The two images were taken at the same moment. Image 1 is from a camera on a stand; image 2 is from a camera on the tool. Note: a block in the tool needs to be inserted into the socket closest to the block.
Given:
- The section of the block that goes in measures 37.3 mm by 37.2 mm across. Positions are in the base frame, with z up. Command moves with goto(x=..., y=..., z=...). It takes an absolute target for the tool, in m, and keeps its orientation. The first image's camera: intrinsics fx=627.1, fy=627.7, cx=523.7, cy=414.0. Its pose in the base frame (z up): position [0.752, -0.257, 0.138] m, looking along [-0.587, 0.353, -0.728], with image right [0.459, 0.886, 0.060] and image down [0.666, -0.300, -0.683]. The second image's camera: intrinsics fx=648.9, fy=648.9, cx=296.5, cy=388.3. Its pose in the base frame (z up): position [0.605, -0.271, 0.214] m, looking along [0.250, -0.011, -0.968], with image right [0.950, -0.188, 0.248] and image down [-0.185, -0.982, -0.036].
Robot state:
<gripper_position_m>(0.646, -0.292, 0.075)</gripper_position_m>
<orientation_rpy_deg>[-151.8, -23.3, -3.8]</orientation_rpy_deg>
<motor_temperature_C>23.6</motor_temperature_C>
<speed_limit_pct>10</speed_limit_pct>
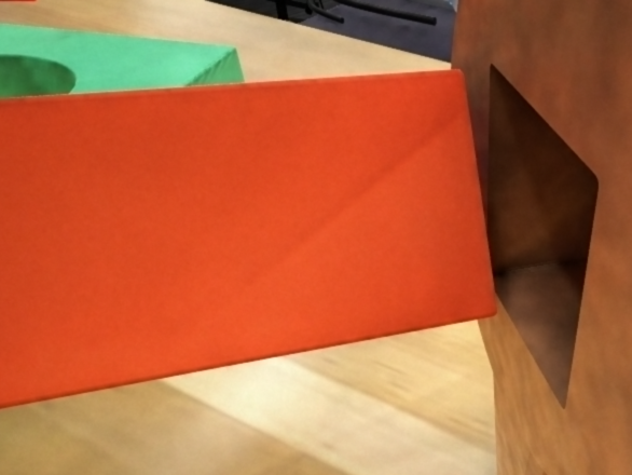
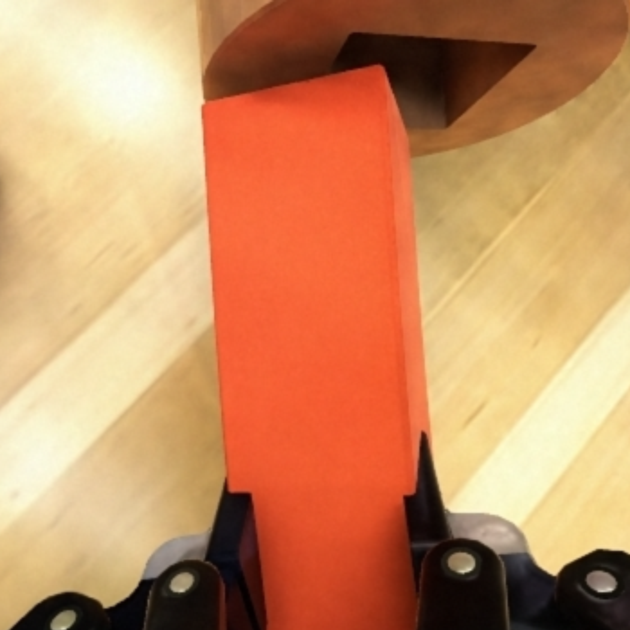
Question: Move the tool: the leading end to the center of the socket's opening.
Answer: goto(x=0.667, y=-0.289, z=0.079)

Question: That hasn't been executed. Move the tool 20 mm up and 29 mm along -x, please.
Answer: goto(x=0.617, y=-0.292, z=0.095)

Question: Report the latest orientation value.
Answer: [-151.8, -23.3, -3.8]
